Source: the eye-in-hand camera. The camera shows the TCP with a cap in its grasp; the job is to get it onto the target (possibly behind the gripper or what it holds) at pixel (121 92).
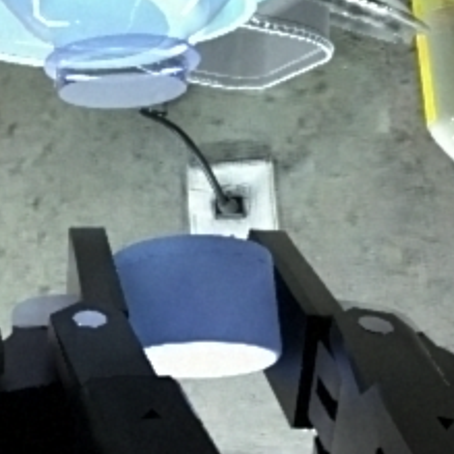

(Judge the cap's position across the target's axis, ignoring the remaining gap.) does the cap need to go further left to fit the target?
yes
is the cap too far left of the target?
no
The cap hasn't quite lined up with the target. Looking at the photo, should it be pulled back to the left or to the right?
It should be pulled back to the left.
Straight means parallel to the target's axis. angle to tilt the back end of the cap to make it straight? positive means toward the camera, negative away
-15°
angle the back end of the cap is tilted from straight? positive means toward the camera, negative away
+15°
